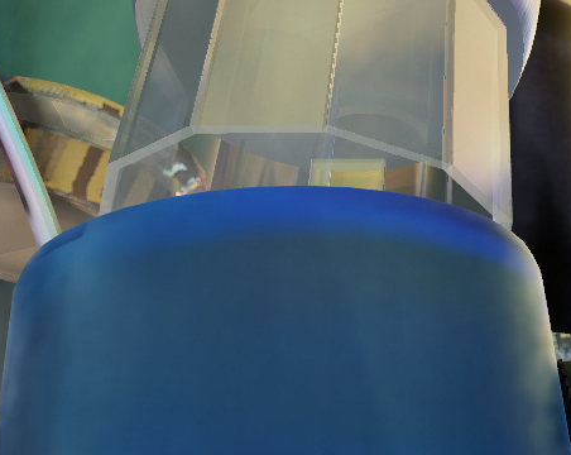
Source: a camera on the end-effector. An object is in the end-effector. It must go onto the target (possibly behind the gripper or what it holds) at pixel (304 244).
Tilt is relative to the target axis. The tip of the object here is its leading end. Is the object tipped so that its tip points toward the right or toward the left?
Its tip points toward the left.

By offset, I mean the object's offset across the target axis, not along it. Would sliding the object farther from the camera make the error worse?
No

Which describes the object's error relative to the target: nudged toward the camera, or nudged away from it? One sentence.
It's nudged toward the camera.

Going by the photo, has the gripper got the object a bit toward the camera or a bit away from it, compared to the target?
A bit toward the camera, 3 mm.

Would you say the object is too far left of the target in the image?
Yes

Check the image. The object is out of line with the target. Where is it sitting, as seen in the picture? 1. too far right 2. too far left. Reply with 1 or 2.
2

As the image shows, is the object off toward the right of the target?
No
